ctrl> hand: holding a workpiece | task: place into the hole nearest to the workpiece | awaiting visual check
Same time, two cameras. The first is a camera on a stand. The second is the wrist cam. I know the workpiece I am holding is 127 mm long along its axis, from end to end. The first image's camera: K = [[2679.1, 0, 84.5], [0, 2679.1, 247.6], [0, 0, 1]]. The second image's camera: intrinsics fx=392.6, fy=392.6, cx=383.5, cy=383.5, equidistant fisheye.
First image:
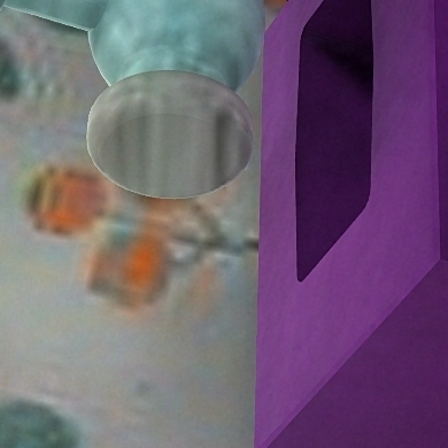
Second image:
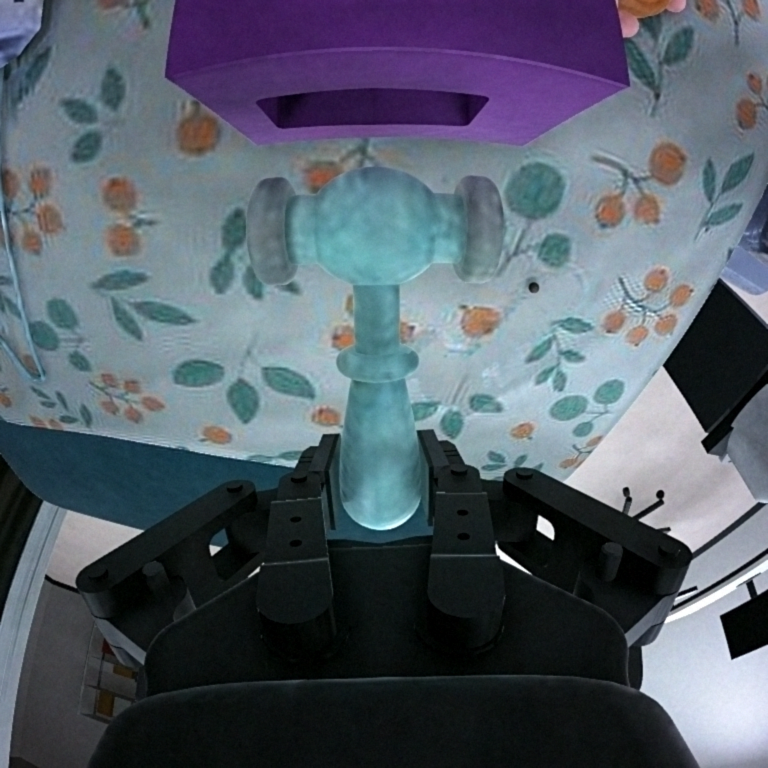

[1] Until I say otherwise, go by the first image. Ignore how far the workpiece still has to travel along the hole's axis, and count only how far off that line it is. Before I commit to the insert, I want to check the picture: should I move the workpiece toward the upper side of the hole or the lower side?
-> Move it toward the lower side in the picture.
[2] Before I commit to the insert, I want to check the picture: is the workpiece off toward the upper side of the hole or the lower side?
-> It's off toward the upper side in the picture.
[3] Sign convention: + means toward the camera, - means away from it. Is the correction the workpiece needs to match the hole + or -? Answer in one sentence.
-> The correction is -.
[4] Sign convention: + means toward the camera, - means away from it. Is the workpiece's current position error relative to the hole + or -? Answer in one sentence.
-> The error is +.
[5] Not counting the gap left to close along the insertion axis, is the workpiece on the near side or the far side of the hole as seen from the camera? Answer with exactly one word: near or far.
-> near
